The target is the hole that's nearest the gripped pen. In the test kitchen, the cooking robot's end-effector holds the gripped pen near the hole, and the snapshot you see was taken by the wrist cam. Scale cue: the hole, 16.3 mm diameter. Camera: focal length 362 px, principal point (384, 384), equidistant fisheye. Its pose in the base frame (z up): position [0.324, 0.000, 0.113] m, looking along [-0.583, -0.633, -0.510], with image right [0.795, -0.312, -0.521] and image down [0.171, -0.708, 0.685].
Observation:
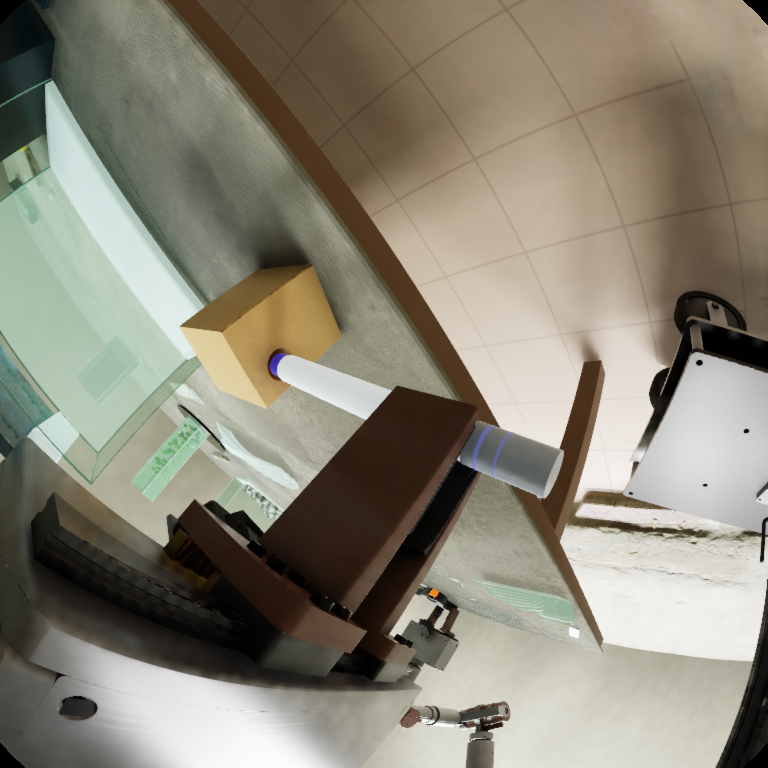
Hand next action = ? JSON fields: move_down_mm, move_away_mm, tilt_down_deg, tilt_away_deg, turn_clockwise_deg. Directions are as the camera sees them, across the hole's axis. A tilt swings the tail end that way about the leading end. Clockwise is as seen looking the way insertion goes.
{"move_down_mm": -0.1, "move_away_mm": 3.5, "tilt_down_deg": -6, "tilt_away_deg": 4, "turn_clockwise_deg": 0}
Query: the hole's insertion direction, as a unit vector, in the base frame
[-1.00, 0.00, 0.00]
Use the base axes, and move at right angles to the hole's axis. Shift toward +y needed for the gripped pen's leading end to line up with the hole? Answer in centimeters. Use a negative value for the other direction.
-0.3
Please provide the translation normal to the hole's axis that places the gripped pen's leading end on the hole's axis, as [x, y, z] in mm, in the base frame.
[0.0, -2.7, -2.3]
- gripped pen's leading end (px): (279, 364)
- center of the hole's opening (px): (281, 364)
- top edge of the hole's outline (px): (284, 348)
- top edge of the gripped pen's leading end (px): (282, 353)
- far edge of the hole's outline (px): (293, 367)
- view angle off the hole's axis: 38°
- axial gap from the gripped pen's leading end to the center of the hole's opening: 0.4 cm
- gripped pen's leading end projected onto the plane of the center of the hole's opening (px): (275, 363)
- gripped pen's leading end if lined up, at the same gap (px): (285, 365)
